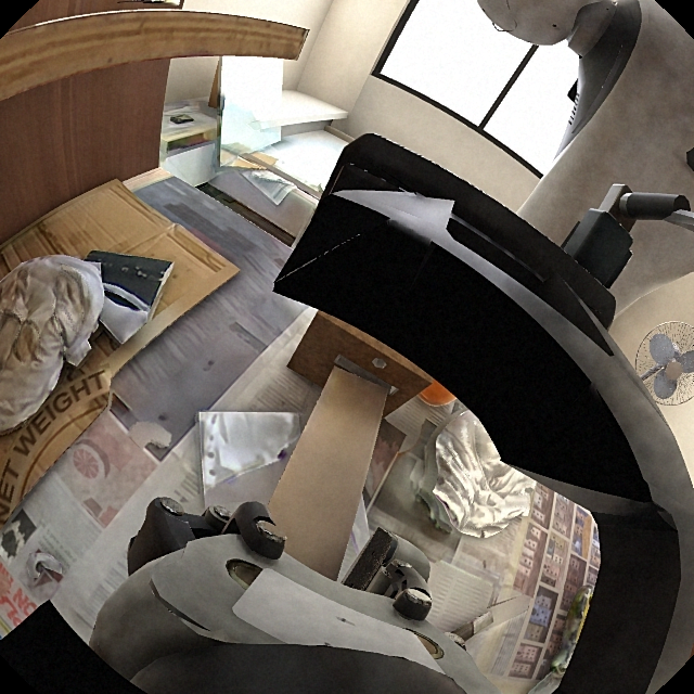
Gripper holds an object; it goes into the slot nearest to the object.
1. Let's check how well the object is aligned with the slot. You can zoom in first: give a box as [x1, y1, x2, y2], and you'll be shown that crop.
[230, 250, 510, 530]
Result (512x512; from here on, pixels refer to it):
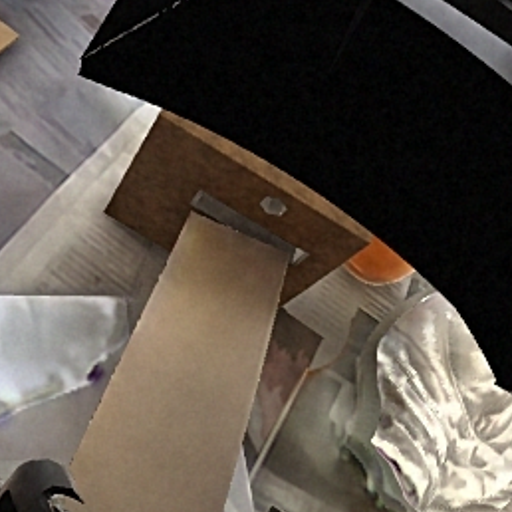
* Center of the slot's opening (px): [249, 229]
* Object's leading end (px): [239, 236]
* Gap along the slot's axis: 4 mm
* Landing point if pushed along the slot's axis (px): [241, 230]
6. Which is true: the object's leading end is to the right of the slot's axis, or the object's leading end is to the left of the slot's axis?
Left
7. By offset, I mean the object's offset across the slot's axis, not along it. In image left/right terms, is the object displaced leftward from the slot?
Yes
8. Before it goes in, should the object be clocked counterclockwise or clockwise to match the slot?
clockwise
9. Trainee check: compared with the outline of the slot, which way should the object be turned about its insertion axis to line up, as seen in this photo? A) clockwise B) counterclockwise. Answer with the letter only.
A
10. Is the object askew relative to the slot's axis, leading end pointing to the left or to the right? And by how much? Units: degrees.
Left, 1.9°
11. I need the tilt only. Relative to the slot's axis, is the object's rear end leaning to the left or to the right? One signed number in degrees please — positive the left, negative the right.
-1.9
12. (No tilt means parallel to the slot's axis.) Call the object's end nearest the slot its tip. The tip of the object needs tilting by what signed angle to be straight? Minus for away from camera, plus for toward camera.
+13.2°
